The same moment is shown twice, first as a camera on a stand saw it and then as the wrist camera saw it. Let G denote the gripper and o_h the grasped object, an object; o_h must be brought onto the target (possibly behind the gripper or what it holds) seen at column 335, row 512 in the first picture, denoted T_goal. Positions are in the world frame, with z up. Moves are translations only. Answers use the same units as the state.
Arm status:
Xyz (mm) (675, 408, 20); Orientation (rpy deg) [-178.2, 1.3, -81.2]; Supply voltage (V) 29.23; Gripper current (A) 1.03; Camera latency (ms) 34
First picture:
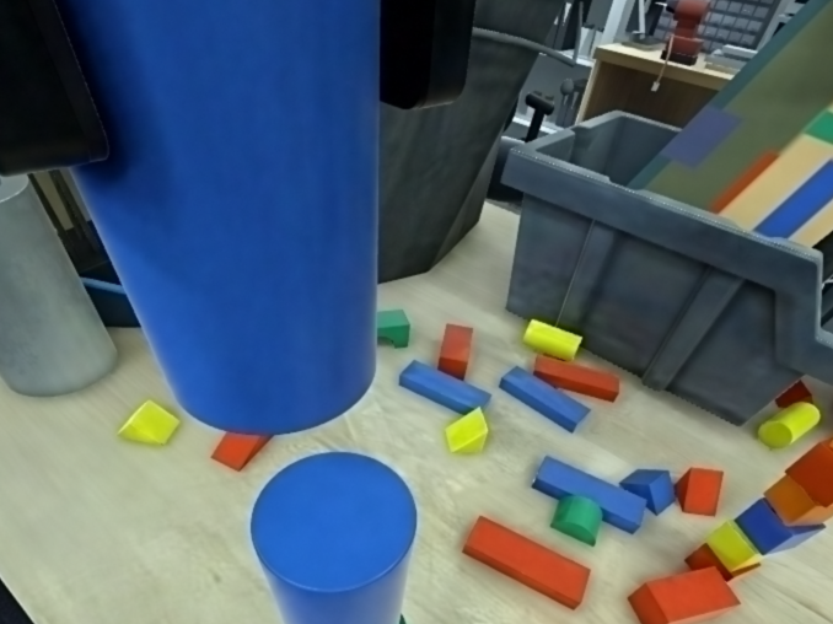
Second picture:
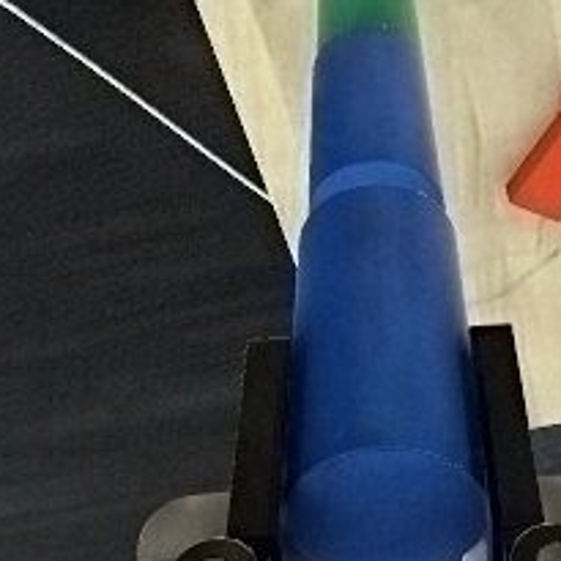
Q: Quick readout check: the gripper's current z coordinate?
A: 20 mm
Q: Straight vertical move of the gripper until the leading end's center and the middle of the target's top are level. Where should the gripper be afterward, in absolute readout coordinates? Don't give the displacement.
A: (675, 408, -5)
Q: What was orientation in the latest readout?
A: [-178.2, 1.3, -81.2]
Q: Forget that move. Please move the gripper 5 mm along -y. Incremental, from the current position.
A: (0, -5, 0)
